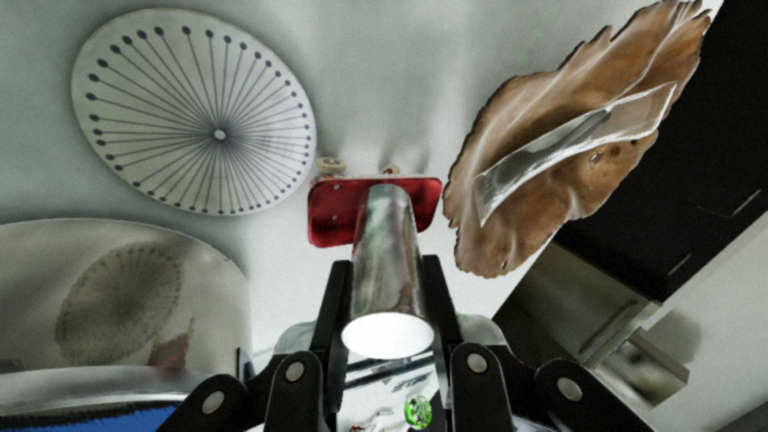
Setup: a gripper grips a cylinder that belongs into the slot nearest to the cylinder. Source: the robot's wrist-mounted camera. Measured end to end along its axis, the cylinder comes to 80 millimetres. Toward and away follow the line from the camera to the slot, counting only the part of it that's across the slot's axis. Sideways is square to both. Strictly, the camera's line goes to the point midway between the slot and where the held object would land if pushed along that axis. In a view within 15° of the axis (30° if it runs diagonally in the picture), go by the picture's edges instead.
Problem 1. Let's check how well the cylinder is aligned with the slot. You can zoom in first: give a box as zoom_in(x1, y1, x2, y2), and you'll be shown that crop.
zoom_in(200, 72, 560, 432)
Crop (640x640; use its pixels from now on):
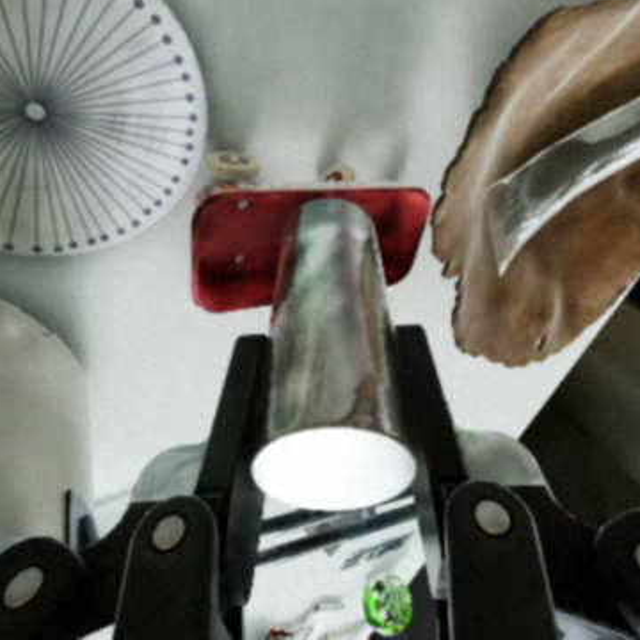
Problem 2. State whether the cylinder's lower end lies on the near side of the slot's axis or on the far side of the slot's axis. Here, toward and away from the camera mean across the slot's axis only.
Near side
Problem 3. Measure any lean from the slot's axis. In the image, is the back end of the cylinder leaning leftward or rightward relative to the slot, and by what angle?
Leftward, 22°
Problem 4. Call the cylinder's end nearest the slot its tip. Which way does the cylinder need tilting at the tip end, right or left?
Left
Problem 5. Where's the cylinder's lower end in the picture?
[329, 238]
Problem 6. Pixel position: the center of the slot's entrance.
[323, 249]
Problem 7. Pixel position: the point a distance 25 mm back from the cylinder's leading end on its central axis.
[330, 285]
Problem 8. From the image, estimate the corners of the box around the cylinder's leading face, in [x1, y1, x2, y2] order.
[282, 197, 375, 274]
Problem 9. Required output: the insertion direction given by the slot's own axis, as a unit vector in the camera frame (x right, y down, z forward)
[-0.44, -0.51, 0.74]
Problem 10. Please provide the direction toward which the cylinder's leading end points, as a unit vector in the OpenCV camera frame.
[-0.01, -0.59, 0.81]
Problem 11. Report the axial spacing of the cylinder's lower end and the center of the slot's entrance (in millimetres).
11.3 mm
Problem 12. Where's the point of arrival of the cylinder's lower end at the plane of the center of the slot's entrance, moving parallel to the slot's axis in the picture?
[315, 224]
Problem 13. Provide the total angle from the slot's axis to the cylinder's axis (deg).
26 degrees
